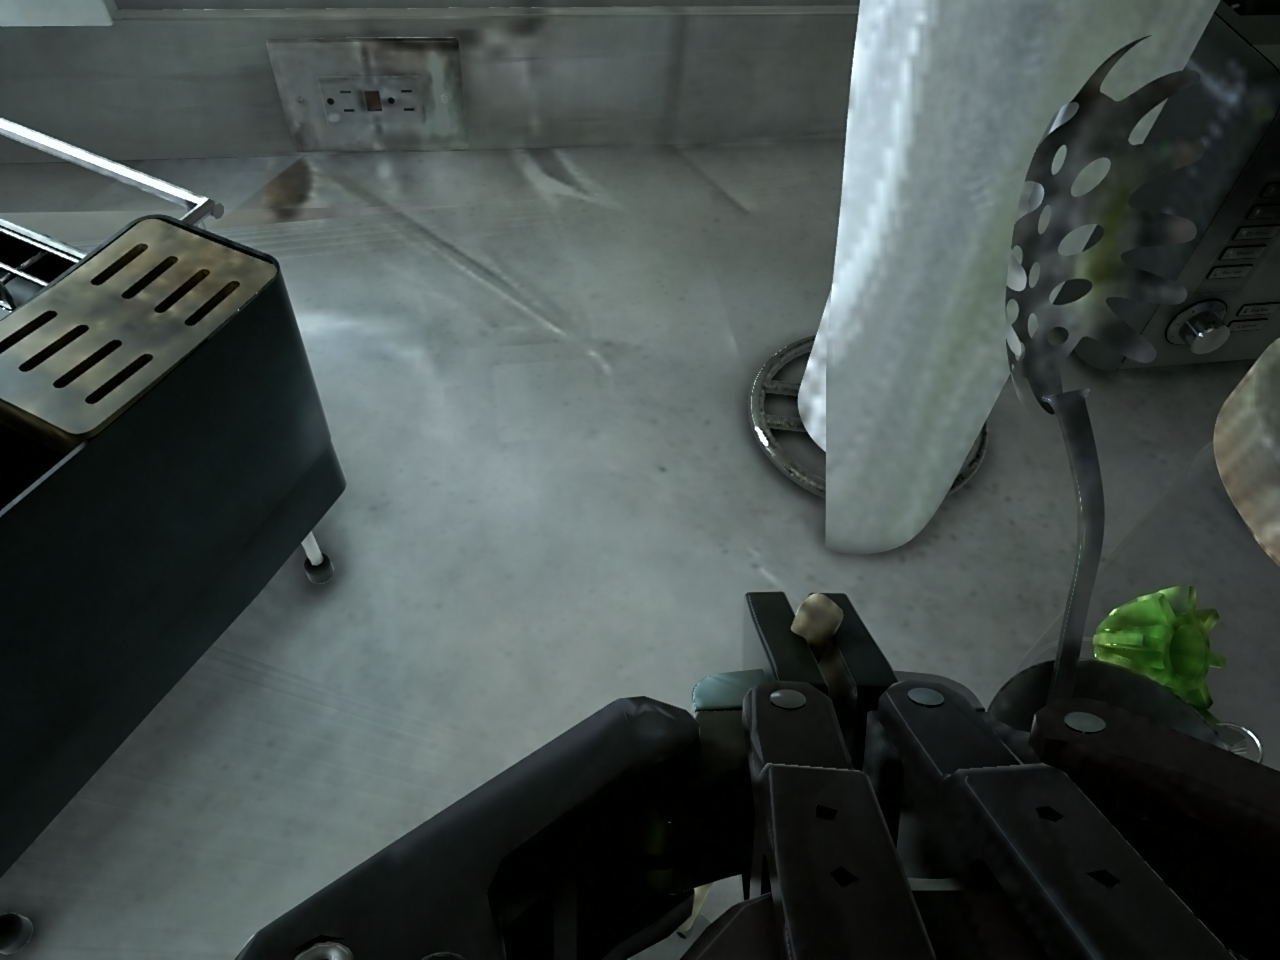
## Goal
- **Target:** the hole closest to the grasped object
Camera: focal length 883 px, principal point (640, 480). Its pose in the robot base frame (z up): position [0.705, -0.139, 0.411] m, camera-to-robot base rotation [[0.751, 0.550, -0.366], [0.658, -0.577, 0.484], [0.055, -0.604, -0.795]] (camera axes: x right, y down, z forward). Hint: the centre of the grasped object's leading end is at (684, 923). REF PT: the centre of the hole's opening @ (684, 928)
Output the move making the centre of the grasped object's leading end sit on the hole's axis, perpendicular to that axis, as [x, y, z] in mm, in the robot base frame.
[1.0, -0.1, 0.0]
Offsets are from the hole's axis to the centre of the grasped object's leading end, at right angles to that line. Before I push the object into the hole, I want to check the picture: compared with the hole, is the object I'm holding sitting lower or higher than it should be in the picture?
higher
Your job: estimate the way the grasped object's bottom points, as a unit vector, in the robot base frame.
[0.00, 0.00, -1.00]
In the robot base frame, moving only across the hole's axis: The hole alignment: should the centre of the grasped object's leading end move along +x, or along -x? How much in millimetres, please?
1 mm +x
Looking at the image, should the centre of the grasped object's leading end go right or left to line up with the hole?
right
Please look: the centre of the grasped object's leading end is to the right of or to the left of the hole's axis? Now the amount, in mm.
1 mm left
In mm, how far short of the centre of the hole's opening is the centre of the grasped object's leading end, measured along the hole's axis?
Unclear from nearly end-on: probably 0 to 30 mm. A look from the side would settle it.
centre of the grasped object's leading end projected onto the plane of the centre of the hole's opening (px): (682, 926)
